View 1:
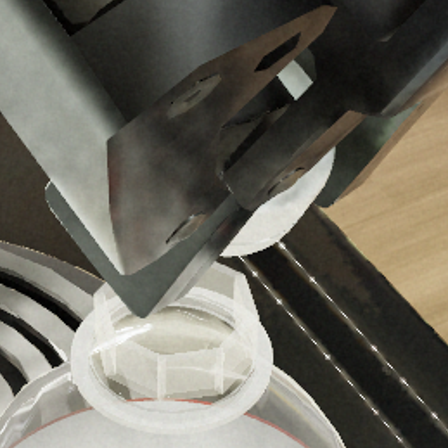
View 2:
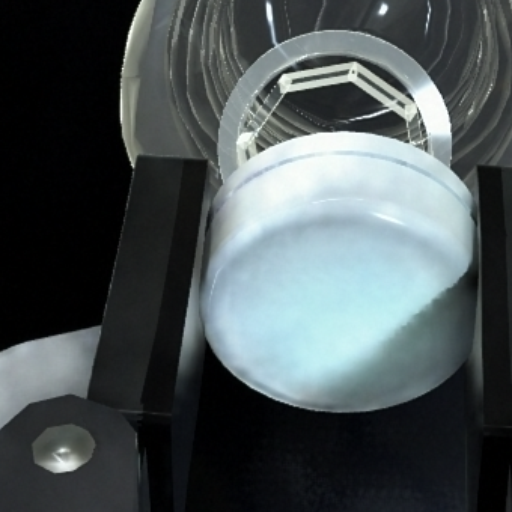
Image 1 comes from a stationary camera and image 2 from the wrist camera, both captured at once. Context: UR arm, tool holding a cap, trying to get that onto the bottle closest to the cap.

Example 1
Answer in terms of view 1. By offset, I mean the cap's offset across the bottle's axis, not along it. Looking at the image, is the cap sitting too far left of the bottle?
No
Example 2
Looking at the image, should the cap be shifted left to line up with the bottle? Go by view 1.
Yes
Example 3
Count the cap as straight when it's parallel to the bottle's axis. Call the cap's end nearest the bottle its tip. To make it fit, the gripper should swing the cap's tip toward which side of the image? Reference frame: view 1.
Right
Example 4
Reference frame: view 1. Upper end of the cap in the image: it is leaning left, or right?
right
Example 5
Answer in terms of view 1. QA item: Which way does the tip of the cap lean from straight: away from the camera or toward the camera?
The tip leans 18.5° away from the camera.
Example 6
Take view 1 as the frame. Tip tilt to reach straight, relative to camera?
18.5° toward the camera.
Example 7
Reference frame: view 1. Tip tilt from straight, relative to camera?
18.5° away from the camera.
